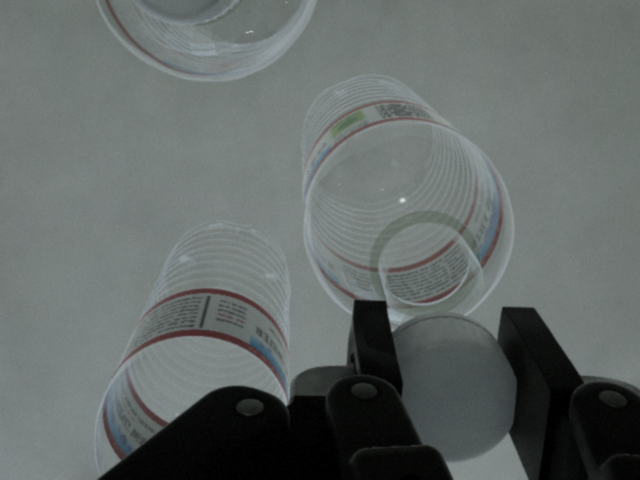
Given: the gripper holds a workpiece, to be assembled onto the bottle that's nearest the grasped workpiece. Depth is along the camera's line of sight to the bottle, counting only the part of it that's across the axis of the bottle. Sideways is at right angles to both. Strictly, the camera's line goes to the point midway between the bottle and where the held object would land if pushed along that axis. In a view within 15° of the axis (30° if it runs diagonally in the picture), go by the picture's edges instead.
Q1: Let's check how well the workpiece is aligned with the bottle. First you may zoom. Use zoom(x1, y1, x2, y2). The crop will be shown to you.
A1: zoom(250, 150, 580, 480)
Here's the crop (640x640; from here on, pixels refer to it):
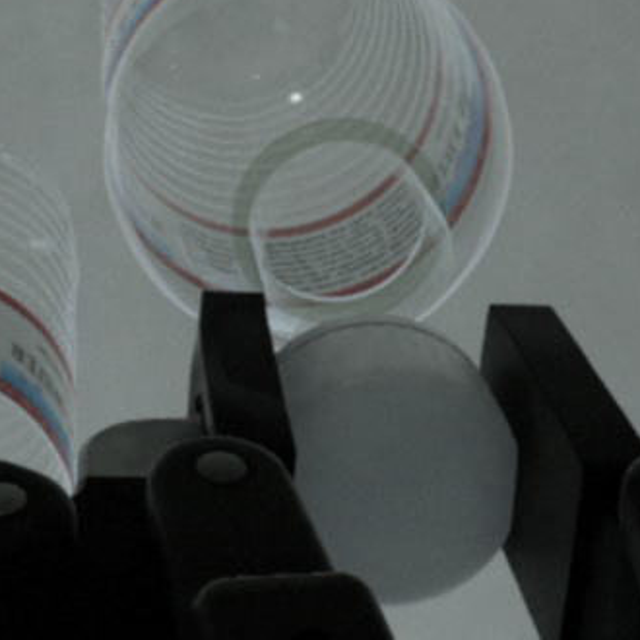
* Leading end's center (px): (367, 432)
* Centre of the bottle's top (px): (340, 225)
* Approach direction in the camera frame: [-0.04, -0.32, 0.95]
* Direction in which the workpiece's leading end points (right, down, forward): [-0.02, -0.27, 0.96]
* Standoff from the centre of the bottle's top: 41.3 mm
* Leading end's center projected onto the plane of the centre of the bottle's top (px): (312, 288)
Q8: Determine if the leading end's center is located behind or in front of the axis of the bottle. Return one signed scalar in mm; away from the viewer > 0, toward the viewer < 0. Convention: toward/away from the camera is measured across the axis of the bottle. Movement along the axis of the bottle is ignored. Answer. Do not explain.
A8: 7.2
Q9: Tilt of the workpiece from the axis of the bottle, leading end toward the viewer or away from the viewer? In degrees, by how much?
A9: 3° away
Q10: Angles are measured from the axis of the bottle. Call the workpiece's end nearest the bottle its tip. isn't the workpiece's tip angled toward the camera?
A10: no
